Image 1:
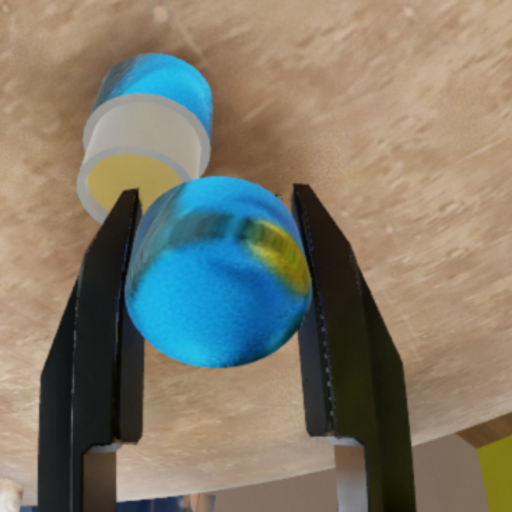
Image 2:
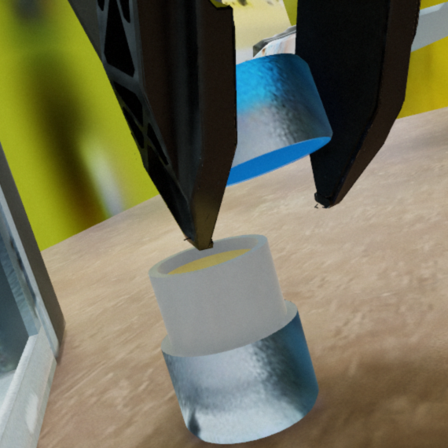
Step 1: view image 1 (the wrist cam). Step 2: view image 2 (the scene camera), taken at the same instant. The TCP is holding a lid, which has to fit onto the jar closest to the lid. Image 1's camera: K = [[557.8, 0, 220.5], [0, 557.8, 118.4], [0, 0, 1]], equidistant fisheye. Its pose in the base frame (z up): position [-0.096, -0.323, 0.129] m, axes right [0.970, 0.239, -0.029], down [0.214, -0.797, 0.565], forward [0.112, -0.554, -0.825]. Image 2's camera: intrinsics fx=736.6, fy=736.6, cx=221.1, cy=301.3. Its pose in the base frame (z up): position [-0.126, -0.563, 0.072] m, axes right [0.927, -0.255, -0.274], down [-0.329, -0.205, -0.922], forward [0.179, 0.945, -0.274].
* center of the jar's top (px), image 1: (135, 194)
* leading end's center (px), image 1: (217, 248)
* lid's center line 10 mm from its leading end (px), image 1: (218, 277)
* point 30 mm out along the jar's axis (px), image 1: (113, 302)
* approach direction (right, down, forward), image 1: [0.03, -0.56, 0.82]
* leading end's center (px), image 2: (262, 165)
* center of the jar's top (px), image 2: (207, 254)
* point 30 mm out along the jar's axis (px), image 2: (166, 118)
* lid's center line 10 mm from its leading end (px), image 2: (247, 122)
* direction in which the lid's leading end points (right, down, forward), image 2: [0.34, 0.94, 0.02]
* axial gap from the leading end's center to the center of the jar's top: 14.3 mm
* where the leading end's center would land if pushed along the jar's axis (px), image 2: (279, 227)
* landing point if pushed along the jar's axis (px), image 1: (219, 200)

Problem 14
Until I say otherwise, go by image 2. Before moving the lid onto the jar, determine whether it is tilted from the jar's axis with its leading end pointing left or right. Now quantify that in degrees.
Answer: 4.4° right

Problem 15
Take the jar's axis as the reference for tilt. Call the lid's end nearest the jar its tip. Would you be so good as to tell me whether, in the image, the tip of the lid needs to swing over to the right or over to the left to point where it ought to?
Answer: It needs to swing 4.4° over to the left.

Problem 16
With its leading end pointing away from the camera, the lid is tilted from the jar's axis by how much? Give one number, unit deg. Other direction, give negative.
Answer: -14.5

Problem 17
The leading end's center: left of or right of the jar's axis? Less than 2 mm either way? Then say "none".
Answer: right

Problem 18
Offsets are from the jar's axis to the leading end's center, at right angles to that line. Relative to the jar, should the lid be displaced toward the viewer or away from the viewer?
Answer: Toward the viewer

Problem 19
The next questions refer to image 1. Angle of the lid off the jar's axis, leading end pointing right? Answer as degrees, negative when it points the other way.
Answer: -0.6
